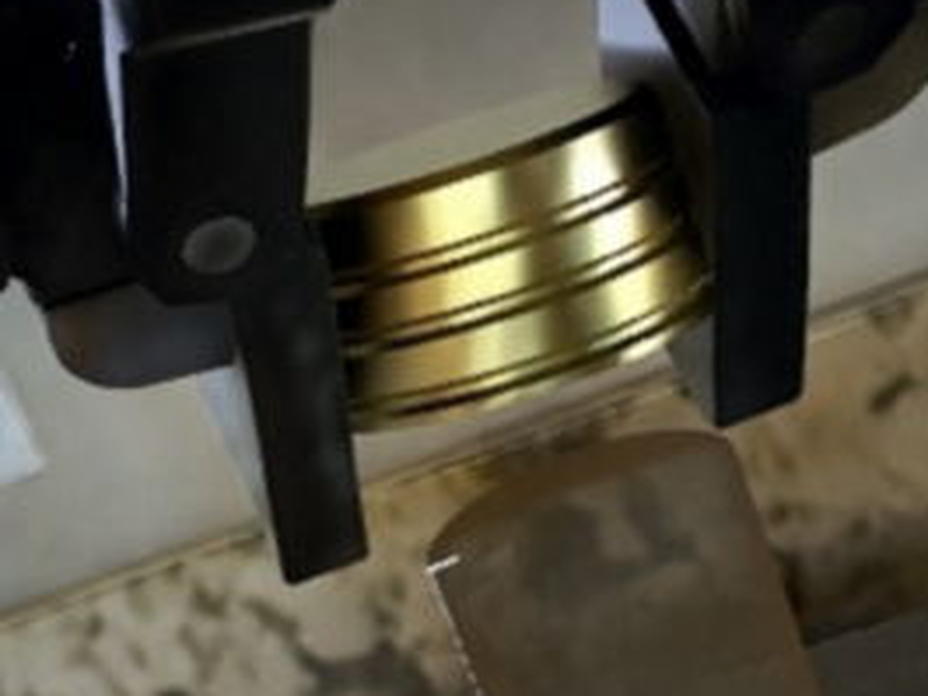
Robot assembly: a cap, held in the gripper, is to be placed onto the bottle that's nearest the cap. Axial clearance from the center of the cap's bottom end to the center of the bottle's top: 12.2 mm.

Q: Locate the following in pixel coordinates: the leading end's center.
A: [521, 359]

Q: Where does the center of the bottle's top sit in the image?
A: [580, 505]

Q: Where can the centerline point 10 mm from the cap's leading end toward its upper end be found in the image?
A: [481, 229]

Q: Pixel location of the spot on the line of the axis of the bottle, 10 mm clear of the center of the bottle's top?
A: [536, 386]

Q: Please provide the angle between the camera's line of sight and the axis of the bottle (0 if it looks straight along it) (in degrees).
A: 70

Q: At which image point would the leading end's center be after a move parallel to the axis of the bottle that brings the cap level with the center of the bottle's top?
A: [576, 505]

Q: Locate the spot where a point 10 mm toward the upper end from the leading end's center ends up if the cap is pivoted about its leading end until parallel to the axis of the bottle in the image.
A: [475, 235]

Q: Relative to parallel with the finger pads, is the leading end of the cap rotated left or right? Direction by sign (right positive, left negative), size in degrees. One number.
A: 0

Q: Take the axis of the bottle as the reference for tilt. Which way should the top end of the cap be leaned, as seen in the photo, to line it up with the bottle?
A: Left

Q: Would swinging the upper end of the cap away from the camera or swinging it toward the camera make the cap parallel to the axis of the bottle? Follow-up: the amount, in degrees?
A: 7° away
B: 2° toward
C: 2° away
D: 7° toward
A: D

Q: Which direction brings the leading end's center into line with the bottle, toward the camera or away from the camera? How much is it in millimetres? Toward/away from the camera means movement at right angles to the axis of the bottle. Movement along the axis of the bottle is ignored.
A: 0.3 mm toward
